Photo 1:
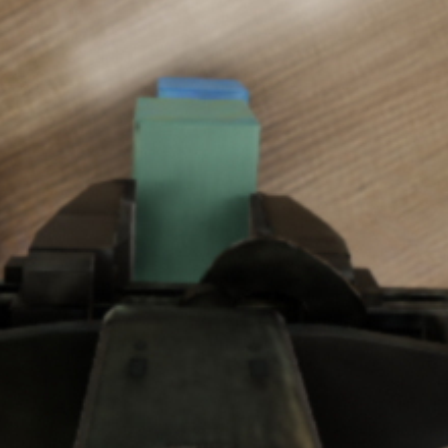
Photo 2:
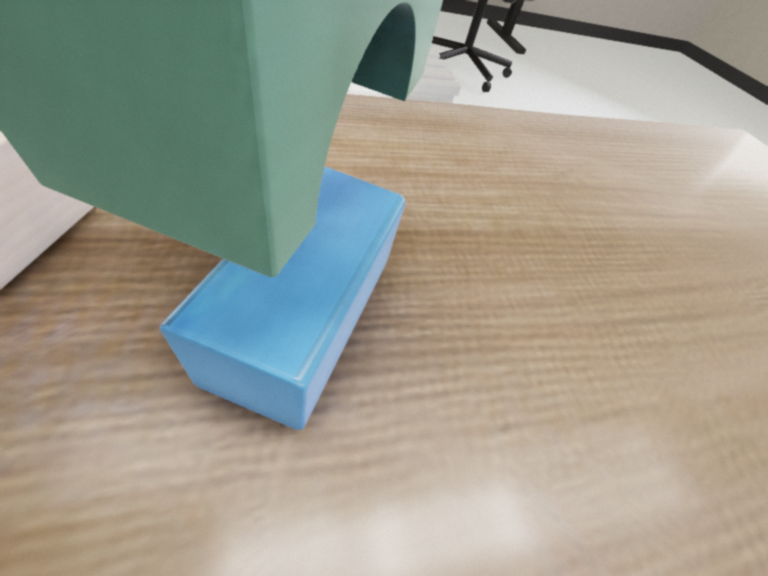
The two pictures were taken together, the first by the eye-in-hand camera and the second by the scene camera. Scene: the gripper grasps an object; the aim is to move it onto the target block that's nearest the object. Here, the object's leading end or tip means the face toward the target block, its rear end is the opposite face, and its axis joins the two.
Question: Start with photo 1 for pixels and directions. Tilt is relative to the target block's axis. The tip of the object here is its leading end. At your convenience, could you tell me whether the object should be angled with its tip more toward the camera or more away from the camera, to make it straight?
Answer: Away
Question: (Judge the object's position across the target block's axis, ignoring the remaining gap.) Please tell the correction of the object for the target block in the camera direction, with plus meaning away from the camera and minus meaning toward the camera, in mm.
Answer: +2 mm
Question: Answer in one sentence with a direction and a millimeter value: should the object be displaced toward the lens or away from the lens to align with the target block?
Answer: It should be displaced 2 mm away from the lens.
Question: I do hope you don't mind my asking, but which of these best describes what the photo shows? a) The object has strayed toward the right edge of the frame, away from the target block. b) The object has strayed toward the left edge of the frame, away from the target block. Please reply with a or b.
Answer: b
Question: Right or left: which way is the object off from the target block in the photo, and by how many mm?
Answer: Left, 4 mm
